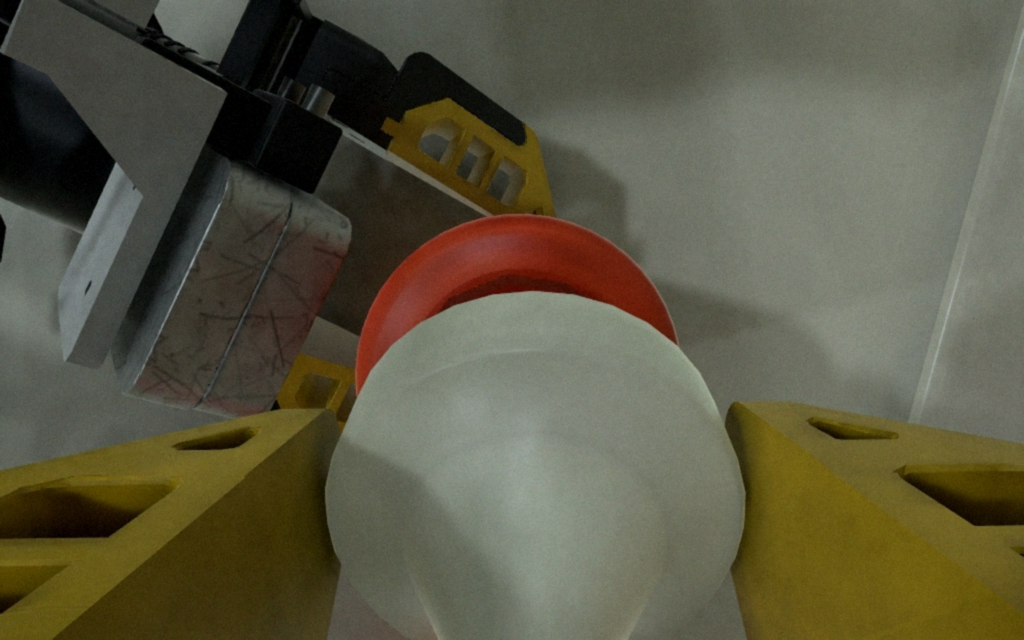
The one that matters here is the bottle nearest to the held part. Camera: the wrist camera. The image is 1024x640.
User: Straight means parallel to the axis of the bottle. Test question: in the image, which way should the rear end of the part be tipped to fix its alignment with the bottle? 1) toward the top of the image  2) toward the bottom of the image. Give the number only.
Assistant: 1

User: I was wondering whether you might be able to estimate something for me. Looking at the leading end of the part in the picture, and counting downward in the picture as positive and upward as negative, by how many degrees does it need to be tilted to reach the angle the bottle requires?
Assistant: +20.1°

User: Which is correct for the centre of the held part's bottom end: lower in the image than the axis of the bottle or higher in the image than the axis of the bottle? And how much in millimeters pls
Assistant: lower, 1.9 mm

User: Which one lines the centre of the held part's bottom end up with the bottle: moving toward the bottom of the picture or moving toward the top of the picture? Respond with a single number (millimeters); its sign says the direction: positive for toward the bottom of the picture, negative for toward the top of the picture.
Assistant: -1.9

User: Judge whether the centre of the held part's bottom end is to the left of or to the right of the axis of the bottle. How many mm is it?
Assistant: right, 0.4 mm

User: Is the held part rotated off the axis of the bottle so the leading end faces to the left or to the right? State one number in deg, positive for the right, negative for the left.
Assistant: 3.3

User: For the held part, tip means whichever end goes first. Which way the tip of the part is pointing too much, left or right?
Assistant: It points too much to the right.

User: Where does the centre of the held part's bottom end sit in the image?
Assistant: [533, 455]

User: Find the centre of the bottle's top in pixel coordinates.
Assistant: [521, 393]

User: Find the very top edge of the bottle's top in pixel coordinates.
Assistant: [521, 275]

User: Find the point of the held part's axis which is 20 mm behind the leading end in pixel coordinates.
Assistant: [531, 594]

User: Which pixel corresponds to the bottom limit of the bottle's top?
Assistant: [521, 508]

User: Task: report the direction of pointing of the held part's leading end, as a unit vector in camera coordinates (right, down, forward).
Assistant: [0.04, -0.42, 0.91]

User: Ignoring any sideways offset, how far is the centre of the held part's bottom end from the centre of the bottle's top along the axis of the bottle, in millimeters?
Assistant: Can't tell exactly from nearly end-on: roughly 18 to 29 mm. A side view would settle it.

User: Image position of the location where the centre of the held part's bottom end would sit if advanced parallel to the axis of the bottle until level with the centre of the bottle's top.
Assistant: [524, 406]

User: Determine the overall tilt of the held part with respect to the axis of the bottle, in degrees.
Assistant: 20.4°
